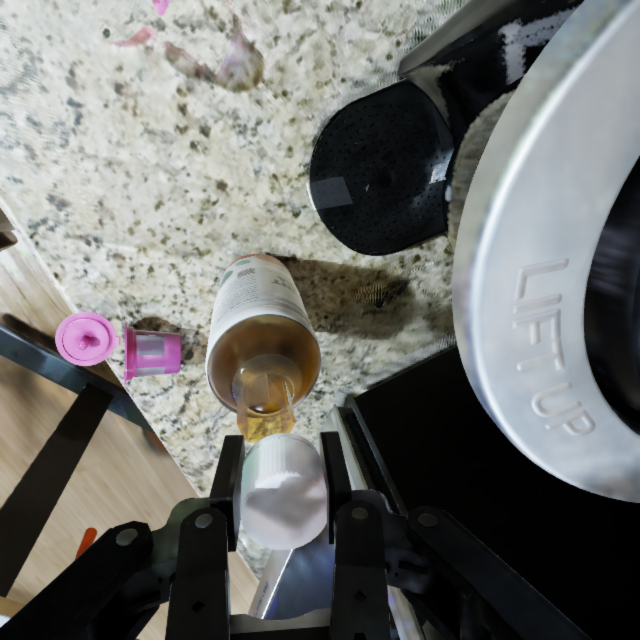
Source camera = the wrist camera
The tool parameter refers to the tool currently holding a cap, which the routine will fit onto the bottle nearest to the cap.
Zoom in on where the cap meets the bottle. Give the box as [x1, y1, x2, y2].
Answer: [140, 340, 370, 570]
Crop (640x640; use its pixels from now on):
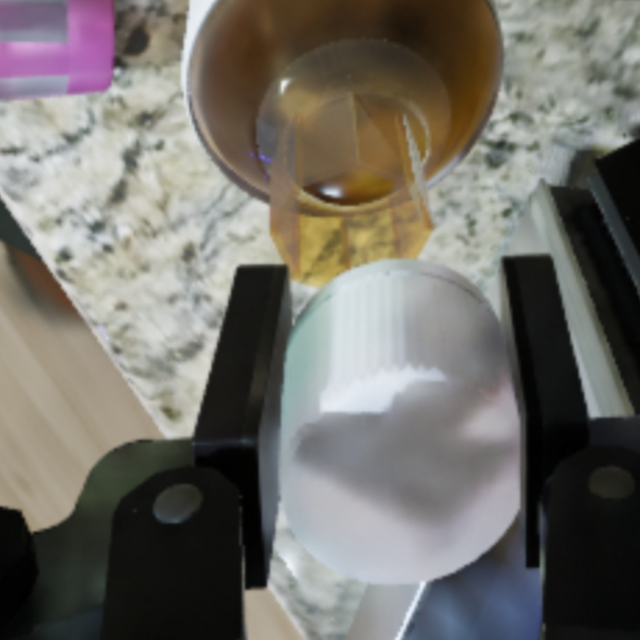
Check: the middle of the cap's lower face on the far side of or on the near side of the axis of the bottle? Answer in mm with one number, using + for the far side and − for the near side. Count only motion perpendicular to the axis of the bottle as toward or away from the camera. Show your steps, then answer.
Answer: Leading end at (395, 357), bottle at (352, 231)
Gap along the axis ≈ 26.4 mm
Pushed straight on, it lands at (380, 242)
Its miss has a component of 14.7 px to the far side
Scale that way ≈ 5.24 px/mm
Offset = 14.7 / 5.24 = 2.8 mm
Answer: +2.8
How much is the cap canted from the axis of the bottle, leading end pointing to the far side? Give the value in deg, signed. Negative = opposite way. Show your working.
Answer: If it were straight, the cap would be seen about 42° from end-on
It's seen about 35° from end-on
Its back end leans 42 - 35 = 7° to the near side, so its leading end points to the far side
Answer: +7
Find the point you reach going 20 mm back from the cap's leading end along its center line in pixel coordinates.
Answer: (406, 456)
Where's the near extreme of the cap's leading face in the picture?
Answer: (385, 258)
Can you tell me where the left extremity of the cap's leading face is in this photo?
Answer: (283, 374)
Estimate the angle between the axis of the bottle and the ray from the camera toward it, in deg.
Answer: 36°
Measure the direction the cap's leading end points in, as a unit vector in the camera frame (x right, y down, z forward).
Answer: [-0.16, -0.26, 0.95]
